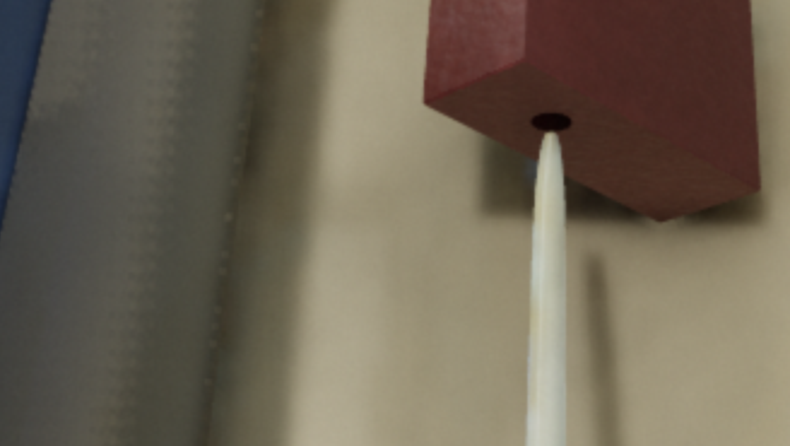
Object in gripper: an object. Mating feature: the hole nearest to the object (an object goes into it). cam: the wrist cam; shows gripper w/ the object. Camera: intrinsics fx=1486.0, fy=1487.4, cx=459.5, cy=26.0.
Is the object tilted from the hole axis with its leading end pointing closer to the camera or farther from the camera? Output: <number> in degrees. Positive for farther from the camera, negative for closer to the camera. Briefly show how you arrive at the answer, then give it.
If it were straight, the object would be seen about 63° from end-on
It's seen about 41° from end-on
Its tail end leans 63 - 41 = 22° closer to the camera, so its leading end points farther from the camera
=> 22
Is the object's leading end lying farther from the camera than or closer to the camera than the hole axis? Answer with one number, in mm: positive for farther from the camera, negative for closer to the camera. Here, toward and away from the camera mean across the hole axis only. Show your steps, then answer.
Leading end at (550, 134), hole at (551, 122)
Gap along the axis ≈ 7.1 mm
Pushed straight in, it lands at (551, 101)
Its miss has a component of 20.8 px closer to the camera
Scale that way ≈ 2.44 px/mm
Offset = 20.8 / 2.44 = 8.5 mm
=> -8.5
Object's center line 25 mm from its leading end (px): (549, 229)
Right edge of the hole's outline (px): (572, 122)
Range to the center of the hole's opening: 28.9 cm
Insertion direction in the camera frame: [0.05, -0.86, 0.51]
